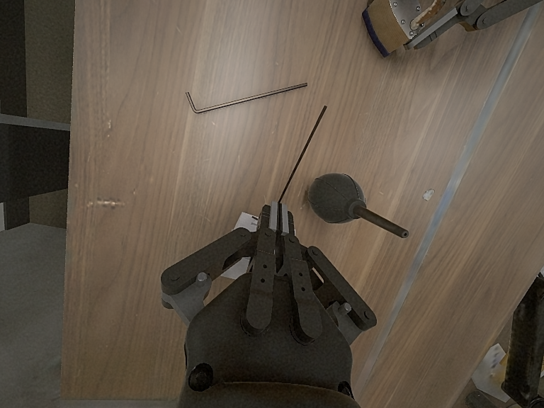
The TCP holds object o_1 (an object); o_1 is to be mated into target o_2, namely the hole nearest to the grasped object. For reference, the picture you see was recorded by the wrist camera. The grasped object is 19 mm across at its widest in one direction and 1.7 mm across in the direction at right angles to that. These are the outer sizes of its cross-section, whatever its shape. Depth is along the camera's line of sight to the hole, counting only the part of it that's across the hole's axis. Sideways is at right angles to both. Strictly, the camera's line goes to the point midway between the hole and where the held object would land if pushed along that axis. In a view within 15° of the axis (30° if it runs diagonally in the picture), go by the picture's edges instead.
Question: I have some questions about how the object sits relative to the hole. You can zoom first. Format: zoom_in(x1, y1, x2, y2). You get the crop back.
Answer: zoom_in(220, 130, 320, 230)
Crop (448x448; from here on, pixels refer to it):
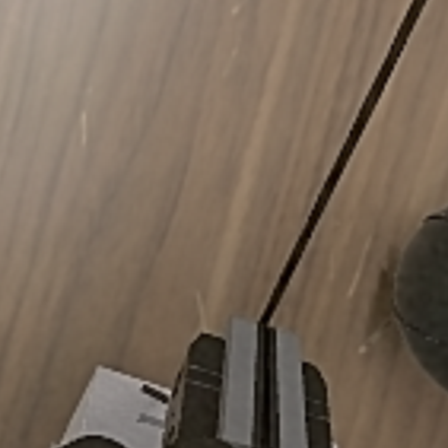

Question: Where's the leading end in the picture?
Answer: x=177, y=410

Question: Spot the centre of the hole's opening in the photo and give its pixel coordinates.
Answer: x=179, y=429

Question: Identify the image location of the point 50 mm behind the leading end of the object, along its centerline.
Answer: x=253, y=236

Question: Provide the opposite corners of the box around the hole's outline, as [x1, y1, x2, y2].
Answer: [138, 412, 219, 446]

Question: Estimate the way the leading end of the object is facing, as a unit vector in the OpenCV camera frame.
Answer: [-0.33, 0.71, 0.62]

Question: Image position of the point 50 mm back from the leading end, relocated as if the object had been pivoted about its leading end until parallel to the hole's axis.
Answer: x=270, y=258

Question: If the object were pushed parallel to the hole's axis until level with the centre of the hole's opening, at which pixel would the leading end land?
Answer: x=168, y=424

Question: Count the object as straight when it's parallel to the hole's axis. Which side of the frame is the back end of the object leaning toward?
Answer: Left

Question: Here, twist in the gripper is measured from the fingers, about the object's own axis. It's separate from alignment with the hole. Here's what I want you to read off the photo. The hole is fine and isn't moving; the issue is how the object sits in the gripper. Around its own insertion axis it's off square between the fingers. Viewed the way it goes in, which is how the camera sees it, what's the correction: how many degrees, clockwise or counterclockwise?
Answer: 14.9 degrees counterclockwise

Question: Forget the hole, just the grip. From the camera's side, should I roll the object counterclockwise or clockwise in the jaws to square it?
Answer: counterclockwise

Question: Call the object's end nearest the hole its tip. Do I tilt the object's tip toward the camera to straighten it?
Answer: No.

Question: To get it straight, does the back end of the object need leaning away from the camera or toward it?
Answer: Toward the camera

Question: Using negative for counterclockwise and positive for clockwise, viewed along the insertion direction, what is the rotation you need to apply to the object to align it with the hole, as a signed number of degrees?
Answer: -15.0°

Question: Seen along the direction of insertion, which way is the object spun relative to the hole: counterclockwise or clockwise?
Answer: It's spun clockwise.
